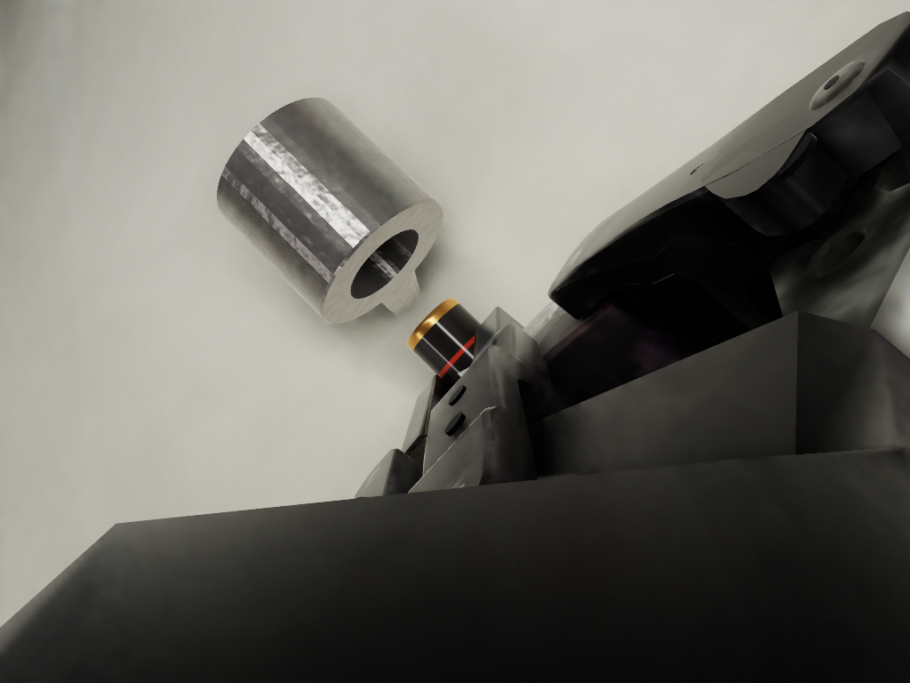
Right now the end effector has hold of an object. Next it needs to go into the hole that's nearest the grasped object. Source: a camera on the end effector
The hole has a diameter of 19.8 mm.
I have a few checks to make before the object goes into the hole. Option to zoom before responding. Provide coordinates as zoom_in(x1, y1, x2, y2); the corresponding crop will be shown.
zoom_in(300, 180, 490, 370)
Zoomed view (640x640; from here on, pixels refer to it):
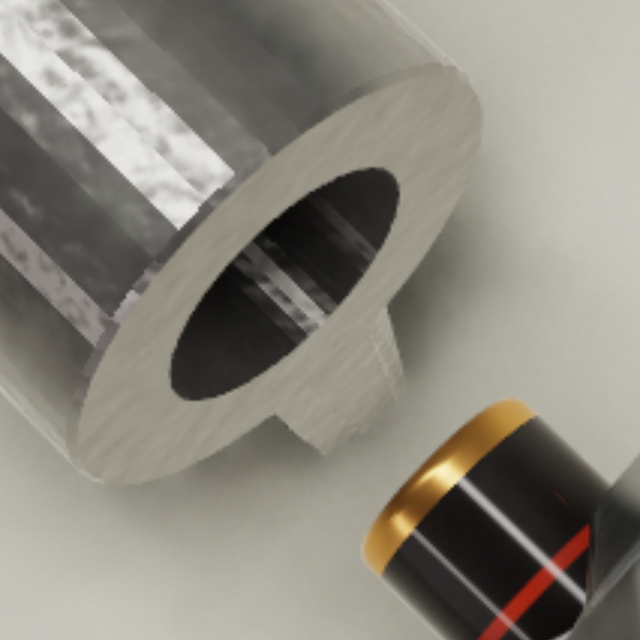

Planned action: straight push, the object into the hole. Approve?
Not yet. Tilt the object's tail end 7 deg towards the camera, pivoting on its leading end. Shift the object 2.0 mm away from the camera. Then guide it straight in.

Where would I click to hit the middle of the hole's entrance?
x=286, y=286

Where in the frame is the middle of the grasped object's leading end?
x=433, y=471

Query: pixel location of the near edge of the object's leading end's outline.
x=421, y=460

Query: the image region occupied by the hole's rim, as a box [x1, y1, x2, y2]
[170, 168, 399, 400]

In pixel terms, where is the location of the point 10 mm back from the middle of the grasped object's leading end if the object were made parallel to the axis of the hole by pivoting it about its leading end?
x=548, y=583

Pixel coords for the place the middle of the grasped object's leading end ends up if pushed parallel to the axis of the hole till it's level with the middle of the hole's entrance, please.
x=258, y=299
